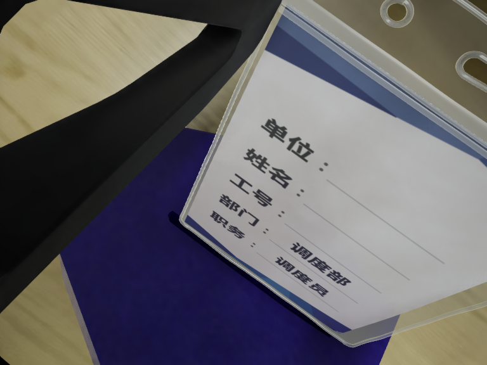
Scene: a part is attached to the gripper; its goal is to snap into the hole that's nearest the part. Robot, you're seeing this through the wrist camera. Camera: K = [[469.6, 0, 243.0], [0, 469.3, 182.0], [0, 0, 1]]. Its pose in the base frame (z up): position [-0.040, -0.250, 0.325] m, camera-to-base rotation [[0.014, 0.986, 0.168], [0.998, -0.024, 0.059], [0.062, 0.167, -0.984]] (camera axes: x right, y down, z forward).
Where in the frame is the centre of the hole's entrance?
(249, 274)

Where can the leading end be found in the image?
(262, 283)

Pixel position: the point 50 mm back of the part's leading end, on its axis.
(324, 234)

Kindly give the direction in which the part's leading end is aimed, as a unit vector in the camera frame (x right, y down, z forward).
[-0.29, 0.44, 0.85]

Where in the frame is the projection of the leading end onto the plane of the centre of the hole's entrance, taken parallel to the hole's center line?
(250, 292)

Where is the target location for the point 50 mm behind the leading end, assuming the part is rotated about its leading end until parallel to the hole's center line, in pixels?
(324, 237)

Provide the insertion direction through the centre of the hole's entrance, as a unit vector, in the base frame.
[0.56, -0.25, -0.79]

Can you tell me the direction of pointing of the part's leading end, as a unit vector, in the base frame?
[0.58, -0.25, -0.78]

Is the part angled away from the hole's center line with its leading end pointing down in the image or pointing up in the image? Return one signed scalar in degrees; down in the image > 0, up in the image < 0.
1

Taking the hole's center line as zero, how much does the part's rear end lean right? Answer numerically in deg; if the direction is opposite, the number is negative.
0

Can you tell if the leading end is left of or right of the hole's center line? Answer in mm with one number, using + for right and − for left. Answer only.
0.4

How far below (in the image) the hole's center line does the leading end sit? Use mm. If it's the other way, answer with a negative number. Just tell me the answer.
7.1

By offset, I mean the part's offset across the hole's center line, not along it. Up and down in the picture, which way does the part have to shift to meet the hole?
Up

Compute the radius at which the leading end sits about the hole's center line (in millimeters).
7.1 mm
